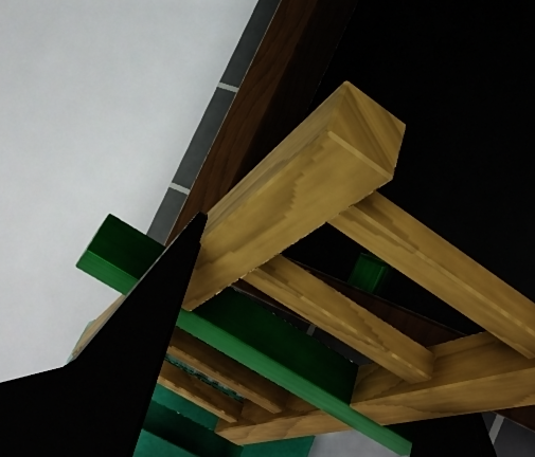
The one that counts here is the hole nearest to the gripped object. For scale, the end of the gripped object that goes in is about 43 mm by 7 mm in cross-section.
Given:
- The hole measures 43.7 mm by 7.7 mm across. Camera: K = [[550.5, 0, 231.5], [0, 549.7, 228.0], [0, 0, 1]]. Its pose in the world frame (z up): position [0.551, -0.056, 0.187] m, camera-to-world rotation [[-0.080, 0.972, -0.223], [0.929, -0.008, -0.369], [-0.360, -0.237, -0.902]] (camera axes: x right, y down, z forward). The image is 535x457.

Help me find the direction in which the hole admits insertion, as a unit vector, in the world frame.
[0.02, -0.66, -0.75]
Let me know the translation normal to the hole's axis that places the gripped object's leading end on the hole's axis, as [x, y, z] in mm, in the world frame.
[10.7, 6.6, -5.6]
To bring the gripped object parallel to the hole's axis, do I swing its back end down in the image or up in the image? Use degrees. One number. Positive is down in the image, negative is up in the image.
12
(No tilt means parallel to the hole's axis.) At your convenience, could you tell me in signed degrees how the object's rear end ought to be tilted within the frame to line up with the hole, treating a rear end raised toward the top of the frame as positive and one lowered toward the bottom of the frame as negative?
-12°
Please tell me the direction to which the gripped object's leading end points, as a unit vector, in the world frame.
[0.23, -0.73, -0.65]
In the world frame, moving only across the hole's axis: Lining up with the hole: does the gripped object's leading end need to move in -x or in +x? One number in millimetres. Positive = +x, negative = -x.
11
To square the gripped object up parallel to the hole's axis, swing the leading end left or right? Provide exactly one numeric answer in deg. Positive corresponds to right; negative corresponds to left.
7
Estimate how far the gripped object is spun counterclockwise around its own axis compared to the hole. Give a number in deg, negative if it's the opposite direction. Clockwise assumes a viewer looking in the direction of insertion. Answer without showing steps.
-1
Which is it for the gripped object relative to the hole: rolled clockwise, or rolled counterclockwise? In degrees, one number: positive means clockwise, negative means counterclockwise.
1
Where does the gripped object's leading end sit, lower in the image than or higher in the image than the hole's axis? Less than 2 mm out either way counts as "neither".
higher
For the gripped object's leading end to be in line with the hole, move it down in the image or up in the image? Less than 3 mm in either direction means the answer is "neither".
down
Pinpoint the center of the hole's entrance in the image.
(169, 425)
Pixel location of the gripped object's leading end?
(164, 387)
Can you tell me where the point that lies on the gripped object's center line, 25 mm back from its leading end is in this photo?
(213, 367)
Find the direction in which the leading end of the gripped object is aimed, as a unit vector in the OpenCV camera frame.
[-0.46, 0.38, 0.80]
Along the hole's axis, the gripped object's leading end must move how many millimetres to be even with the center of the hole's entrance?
25 mm
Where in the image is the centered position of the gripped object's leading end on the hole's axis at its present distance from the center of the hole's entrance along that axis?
(197, 439)
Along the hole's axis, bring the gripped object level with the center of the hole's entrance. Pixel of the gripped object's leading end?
(141, 381)
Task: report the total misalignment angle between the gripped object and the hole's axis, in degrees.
14
